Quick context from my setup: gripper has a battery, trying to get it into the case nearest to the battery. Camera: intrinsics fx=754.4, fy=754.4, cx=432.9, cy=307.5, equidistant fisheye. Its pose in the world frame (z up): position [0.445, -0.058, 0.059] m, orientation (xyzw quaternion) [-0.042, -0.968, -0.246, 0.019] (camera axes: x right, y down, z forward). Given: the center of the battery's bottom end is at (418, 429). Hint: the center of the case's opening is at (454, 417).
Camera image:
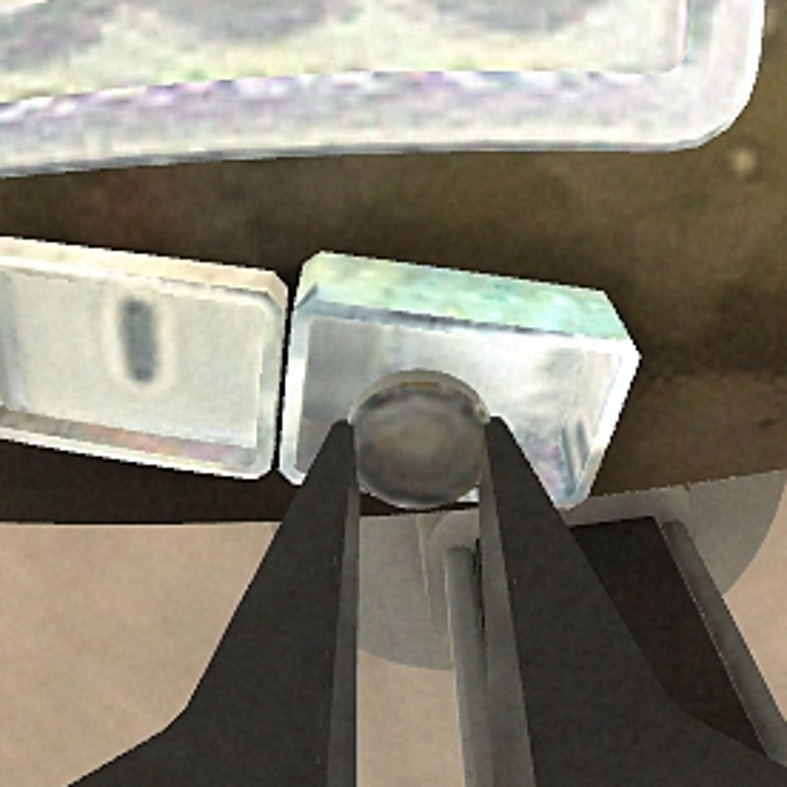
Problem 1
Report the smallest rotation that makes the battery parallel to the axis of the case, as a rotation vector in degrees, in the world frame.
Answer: [-7, -1, 0]
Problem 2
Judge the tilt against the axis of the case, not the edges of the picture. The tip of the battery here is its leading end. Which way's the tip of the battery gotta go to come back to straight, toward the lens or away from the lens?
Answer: Toward
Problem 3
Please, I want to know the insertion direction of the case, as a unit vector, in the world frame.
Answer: [0.00, 0.00, -1.00]
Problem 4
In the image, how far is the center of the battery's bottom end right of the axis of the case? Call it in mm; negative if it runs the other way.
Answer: -2.9
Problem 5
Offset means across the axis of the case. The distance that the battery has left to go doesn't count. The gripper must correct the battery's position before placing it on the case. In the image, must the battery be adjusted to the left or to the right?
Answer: To the right
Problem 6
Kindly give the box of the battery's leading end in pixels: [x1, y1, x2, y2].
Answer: [346, 364, 491, 488]
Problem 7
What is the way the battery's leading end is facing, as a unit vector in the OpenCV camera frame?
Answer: [-0.03, -0.37, 0.93]
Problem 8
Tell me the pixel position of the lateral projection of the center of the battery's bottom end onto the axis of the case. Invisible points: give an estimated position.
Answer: (455, 426)
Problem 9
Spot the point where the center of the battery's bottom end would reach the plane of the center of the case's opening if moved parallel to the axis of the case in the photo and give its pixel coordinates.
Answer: (418, 420)
